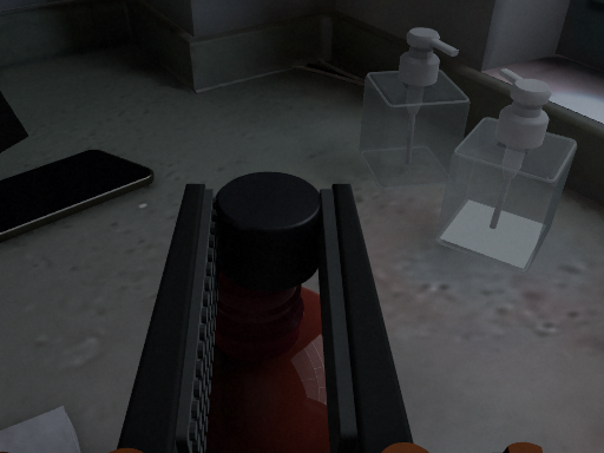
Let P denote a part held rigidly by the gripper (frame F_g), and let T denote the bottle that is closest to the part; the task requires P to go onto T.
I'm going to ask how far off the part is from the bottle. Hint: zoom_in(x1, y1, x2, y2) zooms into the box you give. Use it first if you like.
zoom_in(160, 120, 390, 350)
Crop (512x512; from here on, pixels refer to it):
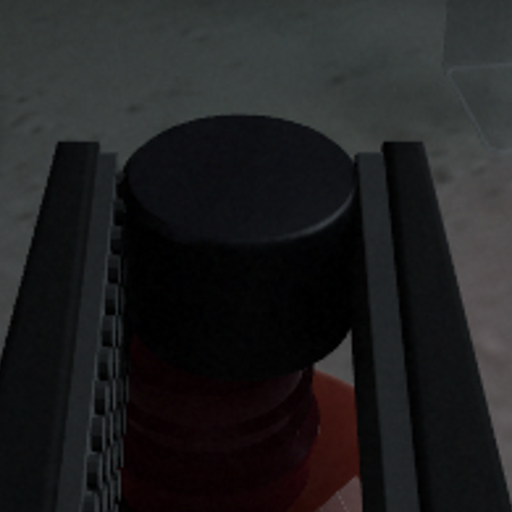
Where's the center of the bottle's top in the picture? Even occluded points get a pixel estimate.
[208, 334]
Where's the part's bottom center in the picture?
[242, 307]
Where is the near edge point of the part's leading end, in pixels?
[246, 383]
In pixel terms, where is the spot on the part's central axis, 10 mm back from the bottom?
[242, 236]
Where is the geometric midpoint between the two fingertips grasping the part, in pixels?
[242, 224]
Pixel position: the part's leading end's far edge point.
[239, 240]
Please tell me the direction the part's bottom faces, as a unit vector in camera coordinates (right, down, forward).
[-0.03, 0.81, 0.59]
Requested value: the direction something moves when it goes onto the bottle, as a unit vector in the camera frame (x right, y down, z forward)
[-0.02, 0.80, 0.59]
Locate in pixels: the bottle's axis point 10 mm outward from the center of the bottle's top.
[205, 265]
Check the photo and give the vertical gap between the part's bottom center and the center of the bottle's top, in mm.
2
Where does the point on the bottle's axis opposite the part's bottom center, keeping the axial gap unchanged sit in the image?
[208, 318]
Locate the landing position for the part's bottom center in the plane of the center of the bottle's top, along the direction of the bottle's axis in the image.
[242, 322]
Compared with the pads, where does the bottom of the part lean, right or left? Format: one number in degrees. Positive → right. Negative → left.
-0.5
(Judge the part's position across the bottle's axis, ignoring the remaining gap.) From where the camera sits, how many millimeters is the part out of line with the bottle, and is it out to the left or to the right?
4 mm, to the right
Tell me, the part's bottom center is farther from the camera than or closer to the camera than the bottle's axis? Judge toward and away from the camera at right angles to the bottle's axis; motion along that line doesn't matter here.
farther
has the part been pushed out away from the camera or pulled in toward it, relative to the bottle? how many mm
pushed out away from the camera, 2 mm
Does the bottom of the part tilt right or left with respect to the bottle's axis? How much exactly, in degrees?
0.9° left
